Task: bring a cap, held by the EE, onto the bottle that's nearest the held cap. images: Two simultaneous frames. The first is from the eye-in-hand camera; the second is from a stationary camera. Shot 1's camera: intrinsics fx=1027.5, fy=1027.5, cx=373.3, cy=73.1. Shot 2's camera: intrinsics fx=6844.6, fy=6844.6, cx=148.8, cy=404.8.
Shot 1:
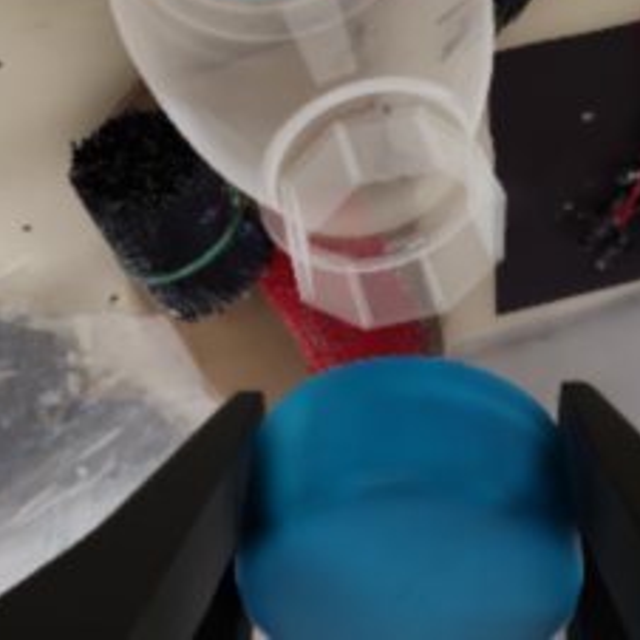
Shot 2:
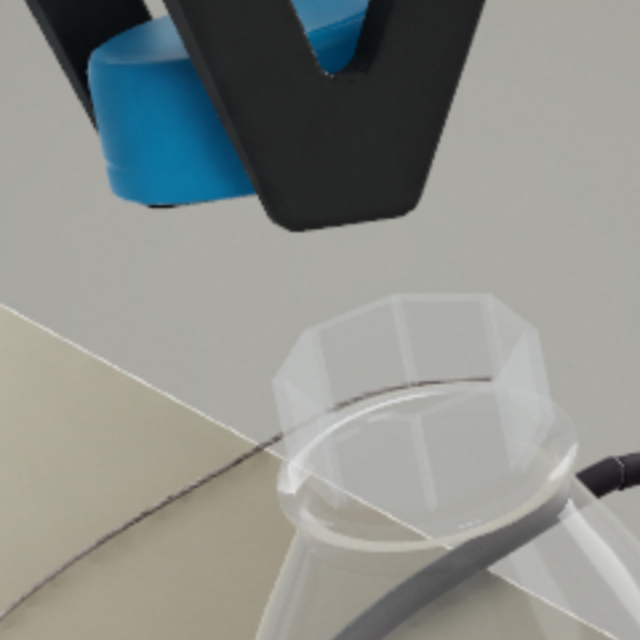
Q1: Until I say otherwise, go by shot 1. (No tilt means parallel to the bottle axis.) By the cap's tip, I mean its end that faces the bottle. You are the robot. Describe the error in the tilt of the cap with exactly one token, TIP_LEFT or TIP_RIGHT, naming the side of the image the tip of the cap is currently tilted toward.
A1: TIP_RIGHT
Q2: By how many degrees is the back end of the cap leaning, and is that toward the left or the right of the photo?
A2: 13.3°, toward the left.
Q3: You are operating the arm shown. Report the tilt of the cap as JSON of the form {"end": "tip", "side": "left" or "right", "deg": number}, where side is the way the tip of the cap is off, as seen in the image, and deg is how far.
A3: {"end": "tip", "side": "right", "deg": 13.3}
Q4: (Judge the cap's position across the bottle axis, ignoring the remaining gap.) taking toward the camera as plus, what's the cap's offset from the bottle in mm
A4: -6.2 mm
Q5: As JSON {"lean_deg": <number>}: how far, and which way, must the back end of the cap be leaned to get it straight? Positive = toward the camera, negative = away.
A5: {"lean_deg": -8.0}
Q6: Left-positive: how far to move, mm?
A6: -7.2 mm
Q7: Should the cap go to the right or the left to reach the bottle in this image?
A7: The right
